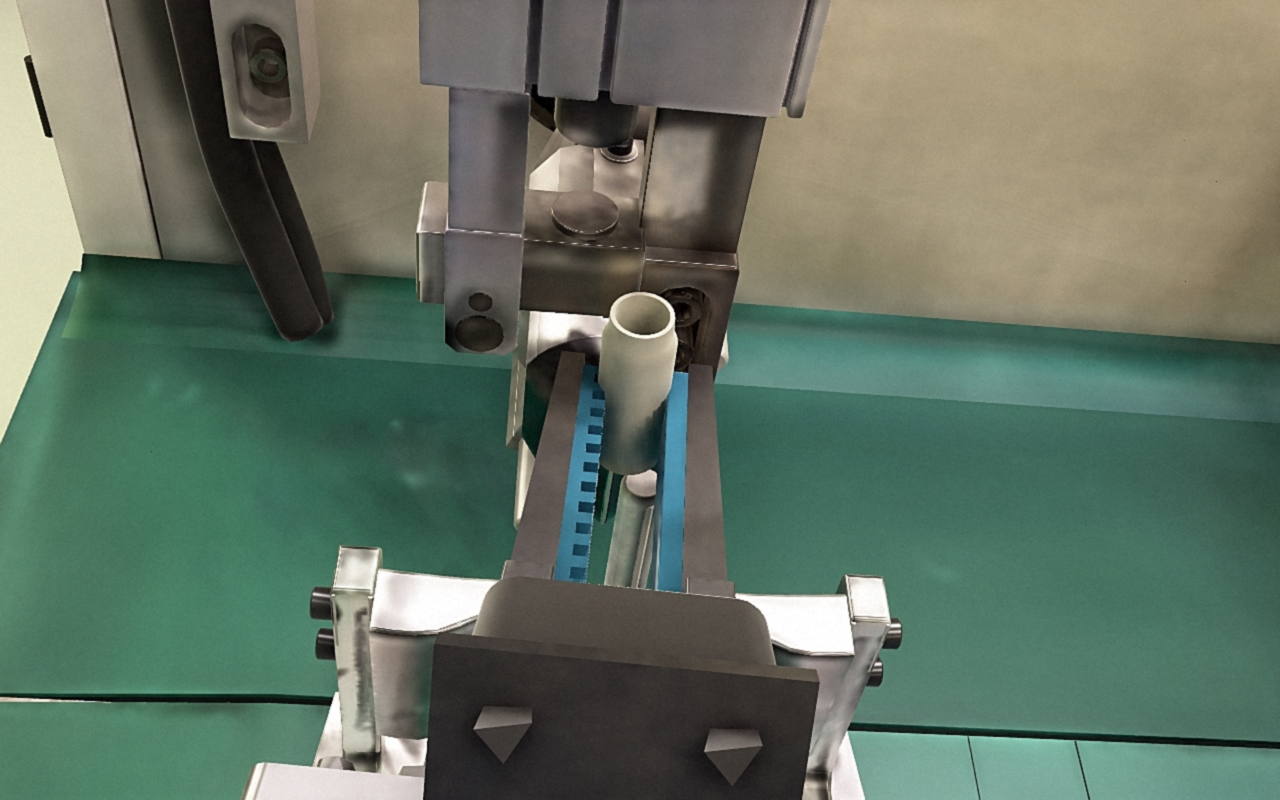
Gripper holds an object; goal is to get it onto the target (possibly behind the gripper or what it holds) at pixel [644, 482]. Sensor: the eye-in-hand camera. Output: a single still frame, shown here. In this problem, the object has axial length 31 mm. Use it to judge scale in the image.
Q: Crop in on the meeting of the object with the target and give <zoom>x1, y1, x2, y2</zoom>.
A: <zoom>510, 270, 780, 540</zoom>
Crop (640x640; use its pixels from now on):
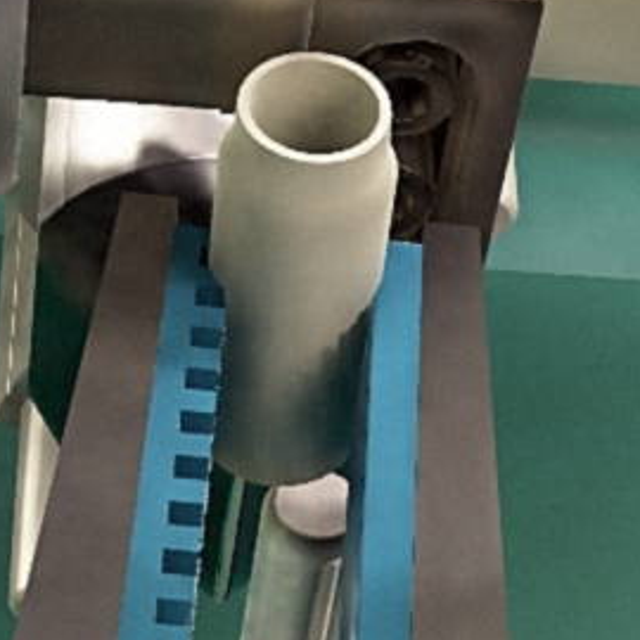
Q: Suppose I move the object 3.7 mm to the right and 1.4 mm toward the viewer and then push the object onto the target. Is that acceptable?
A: Yes. It's already straight, so go ahead.
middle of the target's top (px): (318, 502)
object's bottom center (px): (276, 426)
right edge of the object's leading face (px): (357, 439)
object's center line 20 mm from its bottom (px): (300, 225)
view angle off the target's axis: 39.1 degrees
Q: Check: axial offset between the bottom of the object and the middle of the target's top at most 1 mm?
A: no
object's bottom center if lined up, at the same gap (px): (327, 451)
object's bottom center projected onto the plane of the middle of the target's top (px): (267, 478)
